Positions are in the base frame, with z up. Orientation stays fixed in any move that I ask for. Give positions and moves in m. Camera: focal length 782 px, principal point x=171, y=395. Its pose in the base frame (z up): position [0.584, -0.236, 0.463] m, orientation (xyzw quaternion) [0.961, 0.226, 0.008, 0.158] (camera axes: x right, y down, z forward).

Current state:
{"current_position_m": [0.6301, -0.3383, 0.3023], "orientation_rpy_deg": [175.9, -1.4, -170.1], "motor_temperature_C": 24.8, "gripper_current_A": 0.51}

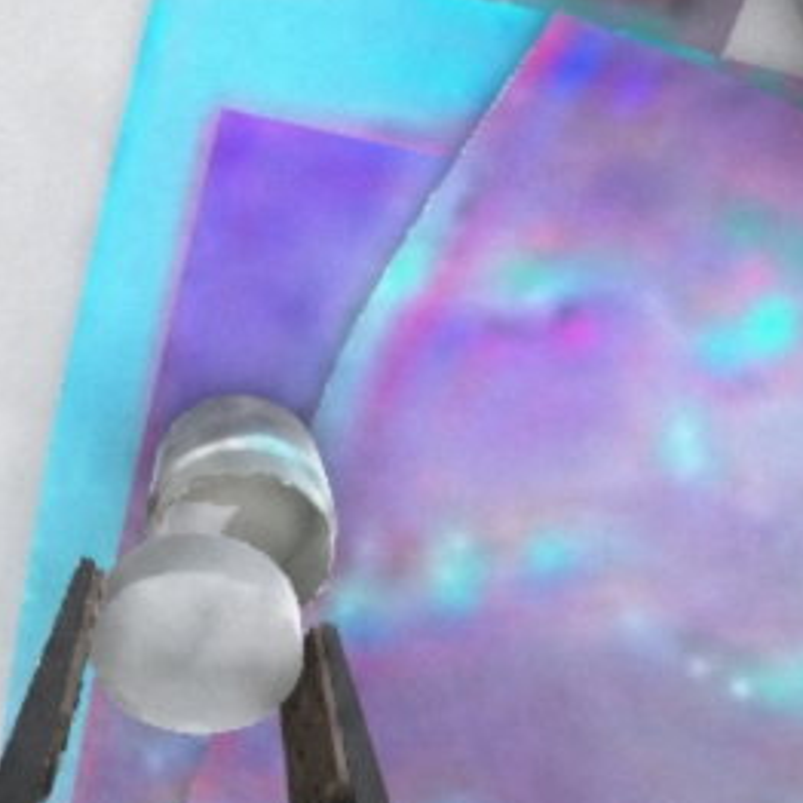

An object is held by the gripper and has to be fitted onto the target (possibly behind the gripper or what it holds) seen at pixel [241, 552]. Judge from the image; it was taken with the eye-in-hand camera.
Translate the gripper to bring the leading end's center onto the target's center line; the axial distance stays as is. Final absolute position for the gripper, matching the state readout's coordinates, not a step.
[0.6338, -0.3213, 0.3023]
